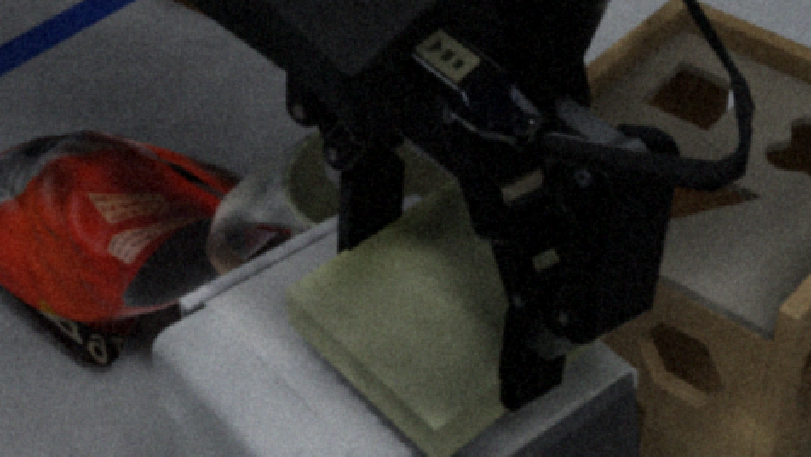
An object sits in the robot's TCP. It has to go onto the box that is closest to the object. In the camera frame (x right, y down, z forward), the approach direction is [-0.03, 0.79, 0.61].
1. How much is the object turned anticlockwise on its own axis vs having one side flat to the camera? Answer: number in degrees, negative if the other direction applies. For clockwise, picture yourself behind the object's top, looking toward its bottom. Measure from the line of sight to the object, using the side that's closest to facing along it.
33
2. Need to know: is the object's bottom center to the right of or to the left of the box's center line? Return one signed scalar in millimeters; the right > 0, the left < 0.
19.8
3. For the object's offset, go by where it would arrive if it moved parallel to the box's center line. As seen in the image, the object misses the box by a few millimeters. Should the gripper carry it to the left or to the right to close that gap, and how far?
To the left, 19.8 mm
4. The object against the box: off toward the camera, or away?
toward the camera
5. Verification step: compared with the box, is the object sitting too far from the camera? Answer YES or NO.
NO
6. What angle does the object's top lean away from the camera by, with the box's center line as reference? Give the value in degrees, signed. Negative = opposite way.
-3
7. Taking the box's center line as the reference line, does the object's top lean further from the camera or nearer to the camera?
Nearer
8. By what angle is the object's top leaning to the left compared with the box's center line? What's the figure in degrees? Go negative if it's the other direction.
5
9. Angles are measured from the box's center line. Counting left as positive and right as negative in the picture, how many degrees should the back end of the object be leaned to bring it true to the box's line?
-5°
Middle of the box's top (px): [393, 344]
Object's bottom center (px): [454, 322]
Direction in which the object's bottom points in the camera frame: [0.06, 0.76, 0.65]
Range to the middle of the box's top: 49.9 cm
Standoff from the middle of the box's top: 14.4 mm
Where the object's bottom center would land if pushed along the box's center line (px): [454, 353]
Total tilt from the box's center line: 6°
